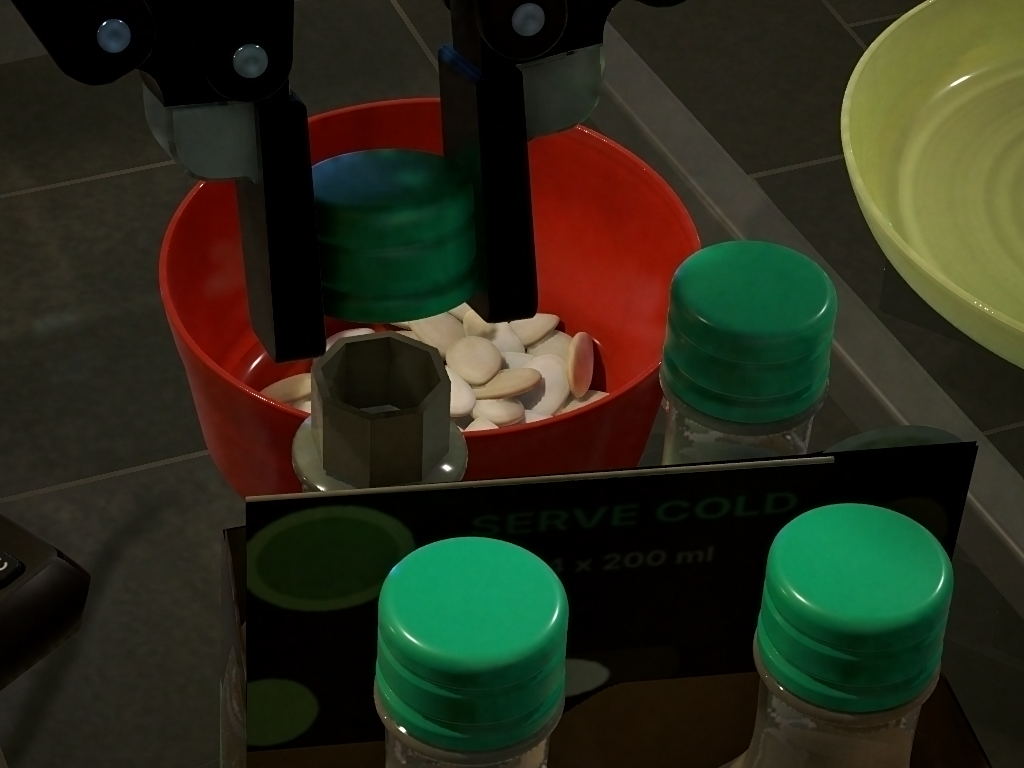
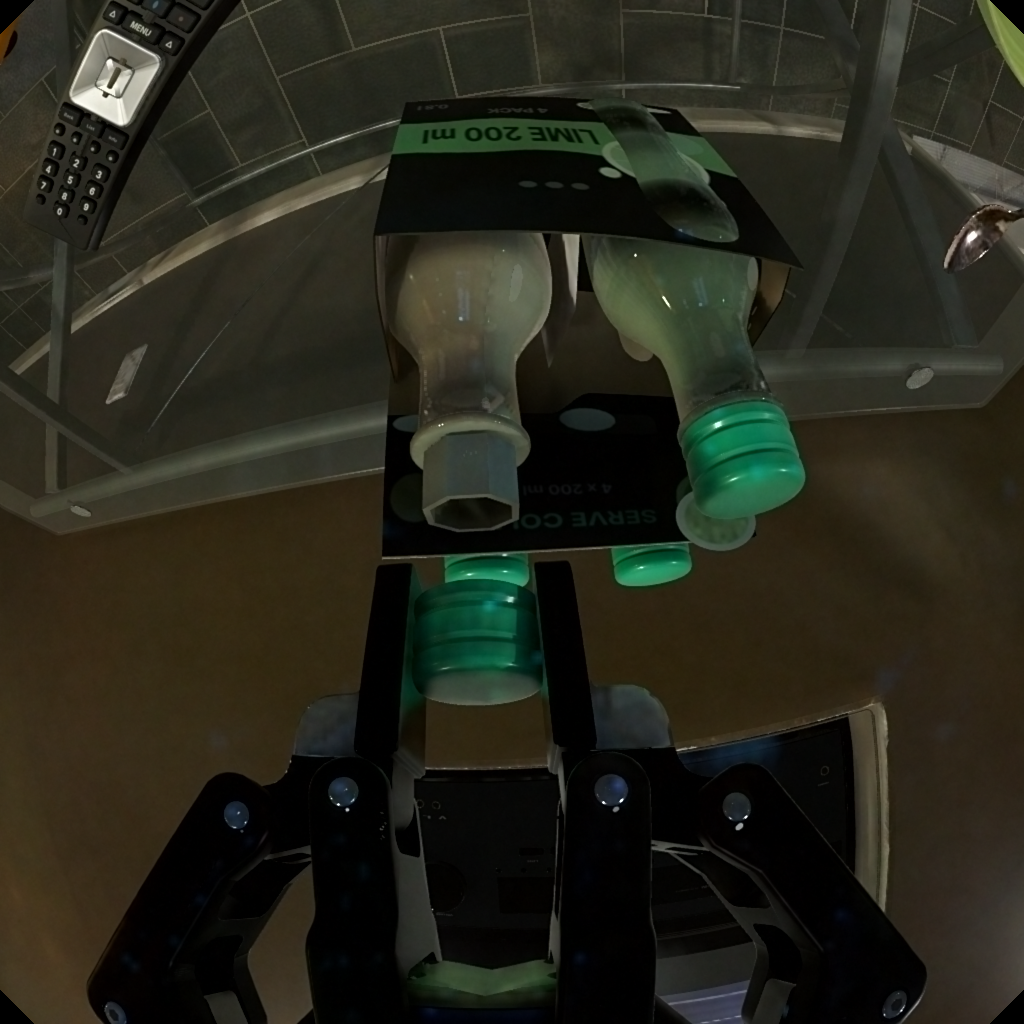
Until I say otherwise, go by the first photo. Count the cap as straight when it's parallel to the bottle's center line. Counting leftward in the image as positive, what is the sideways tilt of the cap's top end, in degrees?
5°
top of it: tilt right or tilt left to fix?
right
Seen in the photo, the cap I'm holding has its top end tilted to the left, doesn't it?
Yes
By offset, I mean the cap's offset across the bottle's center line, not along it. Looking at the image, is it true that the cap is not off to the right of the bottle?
No
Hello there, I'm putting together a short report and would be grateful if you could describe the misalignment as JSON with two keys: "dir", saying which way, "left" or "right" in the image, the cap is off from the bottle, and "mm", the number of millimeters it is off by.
{"dir": "right", "mm": 1}
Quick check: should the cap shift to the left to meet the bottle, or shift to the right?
It should shift to the left.
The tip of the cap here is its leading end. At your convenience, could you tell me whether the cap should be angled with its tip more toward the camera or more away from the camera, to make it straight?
Away
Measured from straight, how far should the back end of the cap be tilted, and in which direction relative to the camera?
15°, toward the camera
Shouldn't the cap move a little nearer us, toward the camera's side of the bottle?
No
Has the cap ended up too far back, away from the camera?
No
